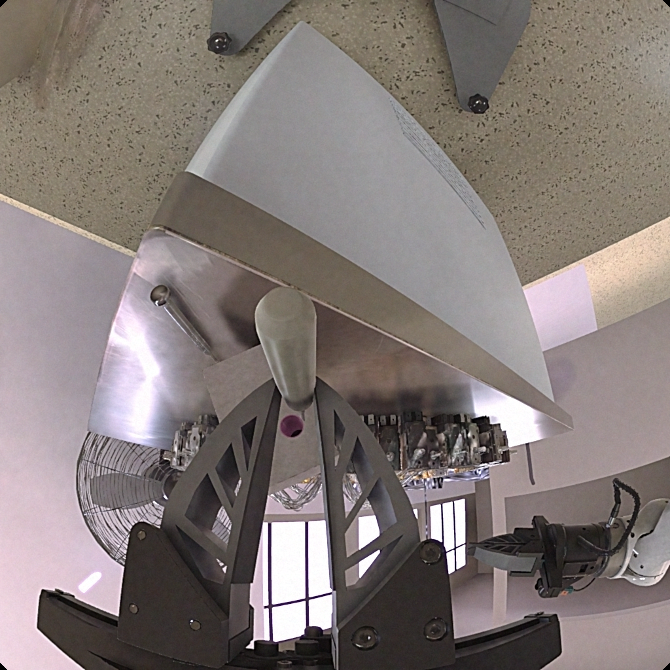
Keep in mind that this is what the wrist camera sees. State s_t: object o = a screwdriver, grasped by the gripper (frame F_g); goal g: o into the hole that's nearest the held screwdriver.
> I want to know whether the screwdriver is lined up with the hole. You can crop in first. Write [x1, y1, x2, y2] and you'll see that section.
[260, 370, 360, 470]
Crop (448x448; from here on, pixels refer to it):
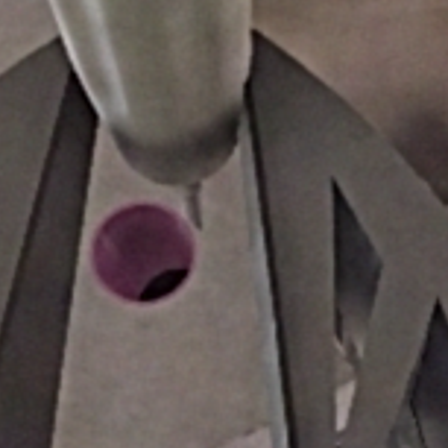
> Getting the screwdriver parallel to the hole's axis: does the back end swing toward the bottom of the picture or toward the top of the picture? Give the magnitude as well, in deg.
1 degree down
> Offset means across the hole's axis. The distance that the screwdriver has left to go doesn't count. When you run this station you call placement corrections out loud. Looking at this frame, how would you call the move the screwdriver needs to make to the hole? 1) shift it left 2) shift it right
1
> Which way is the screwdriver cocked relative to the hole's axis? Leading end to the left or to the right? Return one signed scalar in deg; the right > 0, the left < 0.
-3
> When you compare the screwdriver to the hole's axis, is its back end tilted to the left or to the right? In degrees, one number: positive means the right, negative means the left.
3
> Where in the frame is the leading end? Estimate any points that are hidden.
(195, 225)
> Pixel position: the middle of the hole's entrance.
(142, 252)
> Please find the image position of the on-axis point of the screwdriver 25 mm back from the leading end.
(183, 162)
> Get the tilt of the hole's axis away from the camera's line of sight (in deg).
14
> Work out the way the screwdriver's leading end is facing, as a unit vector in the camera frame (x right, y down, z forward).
[-0.05, 0.48, 0.88]
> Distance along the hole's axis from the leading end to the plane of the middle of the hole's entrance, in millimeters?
Hard to tell when looking along the axis: probably 11 to 29 mm. A side view would settle it.
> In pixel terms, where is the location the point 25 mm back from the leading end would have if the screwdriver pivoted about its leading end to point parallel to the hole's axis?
(169, 165)
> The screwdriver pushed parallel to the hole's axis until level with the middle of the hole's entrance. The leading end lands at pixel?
(207, 253)
